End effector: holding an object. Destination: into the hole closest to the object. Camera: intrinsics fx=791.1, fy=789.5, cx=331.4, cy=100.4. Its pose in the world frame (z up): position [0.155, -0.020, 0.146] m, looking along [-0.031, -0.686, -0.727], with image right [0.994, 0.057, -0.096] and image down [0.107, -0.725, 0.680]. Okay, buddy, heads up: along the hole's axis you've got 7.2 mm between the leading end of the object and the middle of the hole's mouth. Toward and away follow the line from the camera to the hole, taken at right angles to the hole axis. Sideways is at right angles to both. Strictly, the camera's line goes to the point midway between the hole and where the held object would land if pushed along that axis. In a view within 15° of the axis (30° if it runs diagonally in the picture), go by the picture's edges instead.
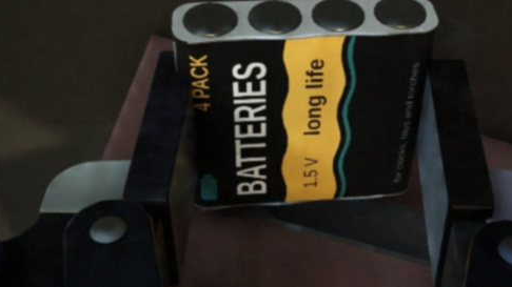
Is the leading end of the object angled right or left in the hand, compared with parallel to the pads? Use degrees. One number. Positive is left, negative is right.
0
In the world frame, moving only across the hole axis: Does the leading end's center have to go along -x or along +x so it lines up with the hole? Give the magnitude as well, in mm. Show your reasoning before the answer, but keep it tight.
Move right ≈ 16.0 mm, along [0.92, -0.25, 0.29]
Move to the far side ≈ 6.5 mm, along [0.28, -0.08, -0.96]
x: 16.0 × 0.92 + 6.5 × 0.28 = 16.5 mm
Final answer: 16.5 mm +x
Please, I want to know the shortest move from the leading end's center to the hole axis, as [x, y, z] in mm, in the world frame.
[16.6, -4.6, -1.6]
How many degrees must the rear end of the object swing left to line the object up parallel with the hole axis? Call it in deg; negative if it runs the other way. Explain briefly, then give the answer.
Leading end at [300, 184]
30 mm back along its center line: [304, 72]
If it were straight, that would be at [349, 85]
The difference has a component of 44.5 px left
At about 5.54 px/mm, that's 44.5 / 5.54 = 8.0 mm
Its rear end leans asin(8.0 / 30) = 15° that way, so its leading end points right
Final answer: -15
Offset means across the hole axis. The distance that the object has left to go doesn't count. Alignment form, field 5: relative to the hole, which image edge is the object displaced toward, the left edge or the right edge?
Left edge
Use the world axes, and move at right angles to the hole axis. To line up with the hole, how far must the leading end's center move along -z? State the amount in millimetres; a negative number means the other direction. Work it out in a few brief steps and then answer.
Move right ≈ 16.0 mm, along [0.92, -0.25, 0.29]
Move to the far side ≈ 6.5 mm, along [0.28, -0.08, -0.96]
z: 16.0 × 0.29 + 6.5 × -0.96 = -1.6 mm
Final answer: +1.6
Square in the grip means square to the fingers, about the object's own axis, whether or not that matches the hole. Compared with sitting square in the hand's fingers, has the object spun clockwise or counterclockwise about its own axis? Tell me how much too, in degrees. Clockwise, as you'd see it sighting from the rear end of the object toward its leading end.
7° counterclockwise
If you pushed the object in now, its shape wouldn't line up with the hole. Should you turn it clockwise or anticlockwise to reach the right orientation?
Turn it clockwise.
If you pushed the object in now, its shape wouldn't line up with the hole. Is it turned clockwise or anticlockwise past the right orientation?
It's turned anticlockwise past it.
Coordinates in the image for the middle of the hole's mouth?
[367, 221]
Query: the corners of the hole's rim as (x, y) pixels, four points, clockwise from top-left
[269, 171], [463, 226], [464, 271], [261, 215]
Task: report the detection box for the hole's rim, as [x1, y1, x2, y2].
[261, 171, 464, 271]
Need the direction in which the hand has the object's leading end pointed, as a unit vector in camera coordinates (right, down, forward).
[-0.05, 0.74, 0.67]
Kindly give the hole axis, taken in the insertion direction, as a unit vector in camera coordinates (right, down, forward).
[-0.32, 0.67, 0.67]
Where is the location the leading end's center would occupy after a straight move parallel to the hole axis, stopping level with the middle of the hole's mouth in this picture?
[290, 205]
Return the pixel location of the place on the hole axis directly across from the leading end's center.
[379, 201]
